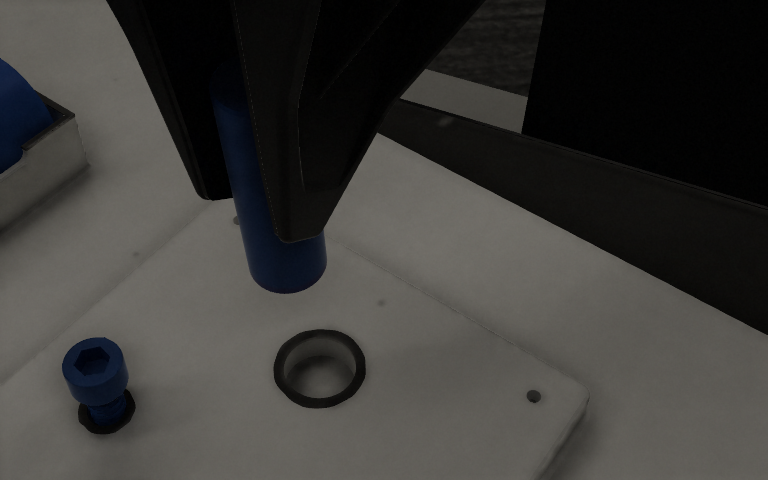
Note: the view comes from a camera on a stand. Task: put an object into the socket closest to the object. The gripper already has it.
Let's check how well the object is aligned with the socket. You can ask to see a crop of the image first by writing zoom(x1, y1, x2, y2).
zoom(100, 160, 410, 470)
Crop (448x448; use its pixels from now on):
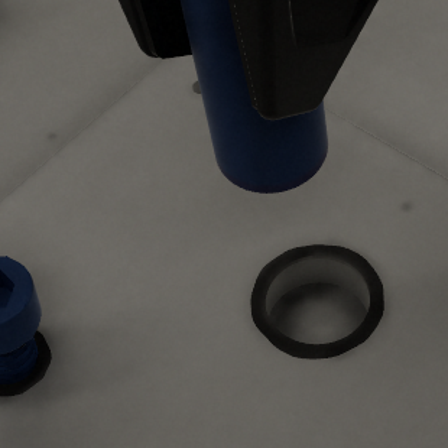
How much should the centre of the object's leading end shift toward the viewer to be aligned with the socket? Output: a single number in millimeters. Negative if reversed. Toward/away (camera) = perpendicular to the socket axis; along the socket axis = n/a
0
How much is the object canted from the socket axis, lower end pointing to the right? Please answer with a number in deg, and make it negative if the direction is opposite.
3
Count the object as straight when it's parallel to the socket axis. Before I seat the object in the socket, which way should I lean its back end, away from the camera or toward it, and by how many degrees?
Away from the camera, by 2 degrees.
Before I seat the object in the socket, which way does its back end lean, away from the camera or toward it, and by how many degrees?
Toward the camera, by 2 degrees.
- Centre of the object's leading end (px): (272, 148)
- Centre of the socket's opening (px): (317, 298)
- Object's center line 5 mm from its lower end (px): (268, 127)
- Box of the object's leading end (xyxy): [215, 104, 328, 195]
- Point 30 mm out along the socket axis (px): (313, 187)
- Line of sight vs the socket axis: 33°
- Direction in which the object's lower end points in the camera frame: [0.02, 0.61, 0.79]
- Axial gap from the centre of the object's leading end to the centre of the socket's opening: 40 mm
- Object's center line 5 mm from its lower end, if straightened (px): (270, 126)
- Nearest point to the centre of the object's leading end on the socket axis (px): (312, 144)
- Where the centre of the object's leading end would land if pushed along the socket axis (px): (282, 302)
